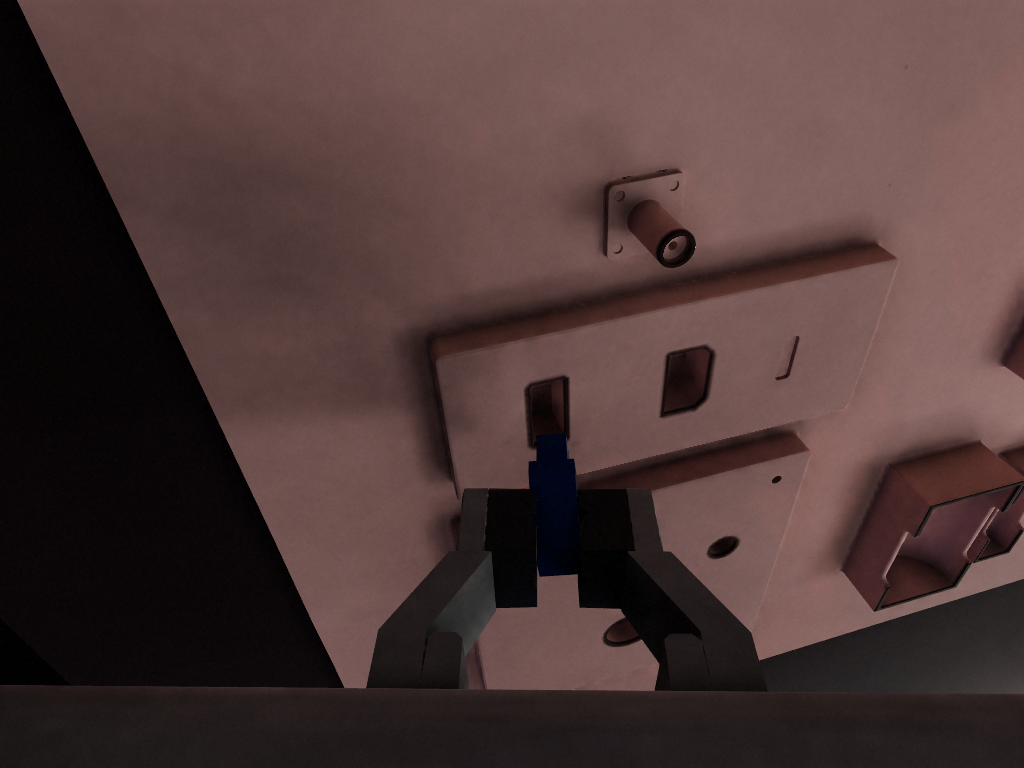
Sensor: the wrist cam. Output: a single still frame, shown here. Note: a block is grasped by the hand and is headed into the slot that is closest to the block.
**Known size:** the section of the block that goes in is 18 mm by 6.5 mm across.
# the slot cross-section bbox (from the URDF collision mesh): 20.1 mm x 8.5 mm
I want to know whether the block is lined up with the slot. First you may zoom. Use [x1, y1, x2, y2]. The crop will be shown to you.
[400, 310, 680, 590]
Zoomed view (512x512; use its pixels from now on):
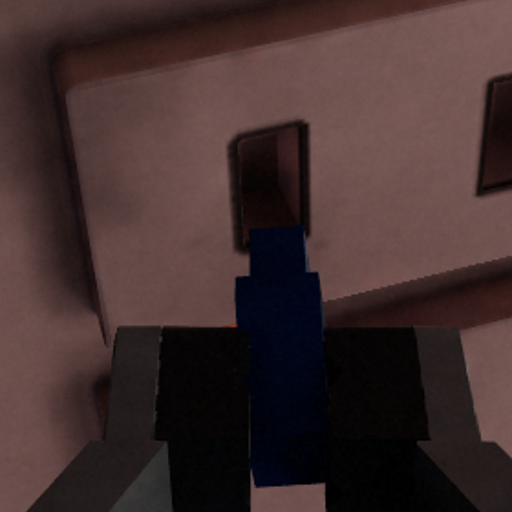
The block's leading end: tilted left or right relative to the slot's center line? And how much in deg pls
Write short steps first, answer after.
Leading end at x=285, y=278
20 mm back along its center line: x=290, y=414
If it were straight, that would be at x=342, y=406
The difference has a component of 50.0 px left
At about 9.15 px/mm, that's 50.0 / 9.15 = 5.5 mm
Its back end leans asin(5.5 / 20) = 16° that way, so its leading end points right
So: right, 16°
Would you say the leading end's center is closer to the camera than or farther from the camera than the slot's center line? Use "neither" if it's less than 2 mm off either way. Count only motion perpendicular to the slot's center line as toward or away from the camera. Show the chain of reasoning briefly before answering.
Leading end at x=285, y=278, slot at x=272, y=189
Gap along the axis ≈ 18.6 mm
Pushed straight in, it lands at x=242, y=179
Its miss has a component of 22.1 px closer to the camera
Scale that way ≈ 5.28 px/mm
Offset = 22.1 / 5.28 = 4.2 mm
So: closer
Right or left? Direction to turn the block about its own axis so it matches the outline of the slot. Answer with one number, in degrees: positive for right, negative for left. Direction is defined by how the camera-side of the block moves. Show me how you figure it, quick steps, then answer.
Across its leading end, its midline runs from x=259, y=280 to x=311, y=275
Matched to the slot, that would run from x=259, y=278 to x=311, y=277
So it's rolled about 6° left
So: 6
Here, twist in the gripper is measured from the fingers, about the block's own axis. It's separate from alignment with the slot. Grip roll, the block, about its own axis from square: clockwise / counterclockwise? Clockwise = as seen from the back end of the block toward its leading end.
counterclockwise
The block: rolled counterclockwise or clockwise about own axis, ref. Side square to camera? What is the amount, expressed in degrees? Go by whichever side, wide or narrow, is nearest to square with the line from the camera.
counterclockwise, 6°
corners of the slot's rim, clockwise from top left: x=238, y=140, x=301, y=126, x=303, y=234, x=244, y=249
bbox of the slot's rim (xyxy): [238, 126, 303, 249]
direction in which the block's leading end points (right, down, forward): [0.02, -0.66, 0.75]
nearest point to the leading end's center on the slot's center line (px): x=317, y=288
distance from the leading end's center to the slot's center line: 5.2 mm
